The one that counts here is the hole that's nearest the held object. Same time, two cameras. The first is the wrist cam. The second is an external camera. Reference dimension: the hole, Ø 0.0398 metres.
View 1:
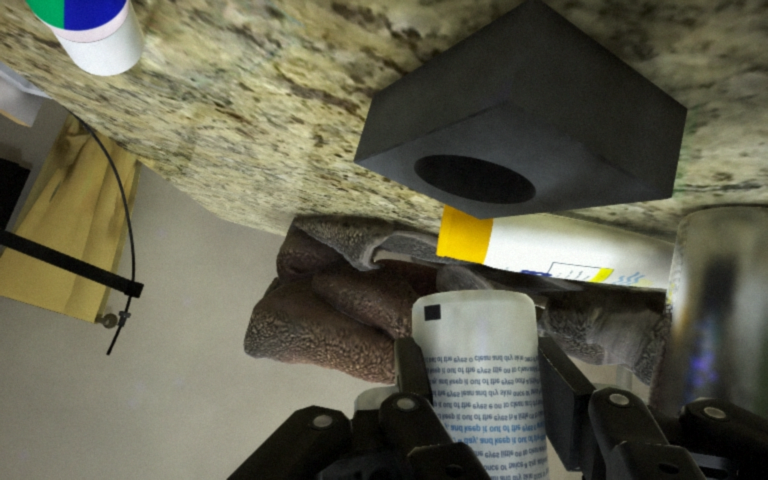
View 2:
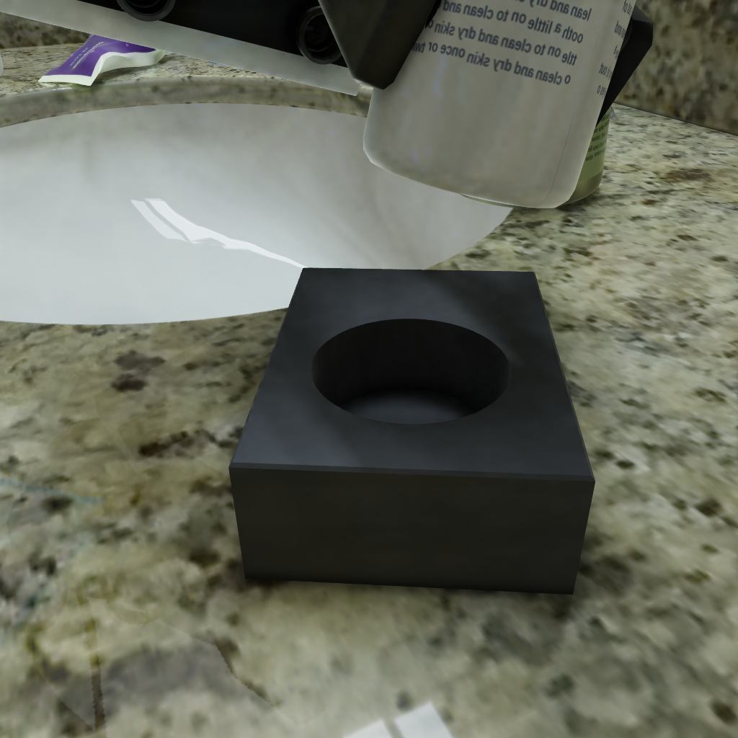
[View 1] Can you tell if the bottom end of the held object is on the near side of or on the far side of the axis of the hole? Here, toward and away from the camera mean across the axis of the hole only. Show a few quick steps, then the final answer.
View 1: leading end at [471, 296], hole at [473, 181]
View 2: leading end at [462, 184], hole at [410, 365]
Let g be the gap along the axis, d the offset away from view 1's camera, and s the offset to the right in view 1
s ≈ 8.3 mm
In view 1 it looks 34.9 mm out along the axis: 0.94 g + 0.33 d - 0.01 s = 34.9
In view 2 it looks 31.9 mm out along the axis: 0.85 g - 0.43 d + 0.3 s = 31.9
Solving: g = 36.1 mm, d = 3.1 mm
Final answer: Far side
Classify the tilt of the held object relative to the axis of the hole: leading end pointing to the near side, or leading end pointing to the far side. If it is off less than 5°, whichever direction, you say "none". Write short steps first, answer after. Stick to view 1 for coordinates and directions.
If it were straight, the held object would be seen about 83° from end-on
It's seen about 82° from end-on
Its back end leans 83 - 82 = 1° to the near side, so its leading end points to the far side
Final answer: none
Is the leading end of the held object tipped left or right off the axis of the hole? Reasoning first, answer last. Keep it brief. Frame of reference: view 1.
Leading end at [471, 296]
30 mm back along its center line: [477, 397]
If it were straight, that would be at [447, 392]
The difference has a component of 29.4 px right
At about 3.4 px/mm, that's 29.4 / 3.4 = 8.6 mm
Its back end leans asin(8.6 / 30) = 17° that way, so its leading end points left
Final answer: Left
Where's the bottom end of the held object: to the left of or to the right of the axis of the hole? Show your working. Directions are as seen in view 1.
Leading end at [471, 296], hole at [473, 181]
Gap along the axis ≈ 36.0 mm
Pushed straight in, it lands at [498, 190]
Its miss has a component of 26.1 px right
Scale that way ≈ 3.13 px/mm
Offset = 26.1 / 3.13 = 8.3 mm
Final answer: Right
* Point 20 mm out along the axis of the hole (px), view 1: [458, 240]
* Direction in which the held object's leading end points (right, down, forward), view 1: [-0.01, -0.97, 0.25]
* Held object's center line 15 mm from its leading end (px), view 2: [485, 96]
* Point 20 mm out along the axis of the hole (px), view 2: [411, 273]
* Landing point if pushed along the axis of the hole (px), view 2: [452, 360]
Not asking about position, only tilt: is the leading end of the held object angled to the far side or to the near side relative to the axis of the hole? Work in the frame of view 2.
Near side
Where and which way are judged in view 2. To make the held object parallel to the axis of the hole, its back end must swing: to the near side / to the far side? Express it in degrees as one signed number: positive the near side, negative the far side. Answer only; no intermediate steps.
11
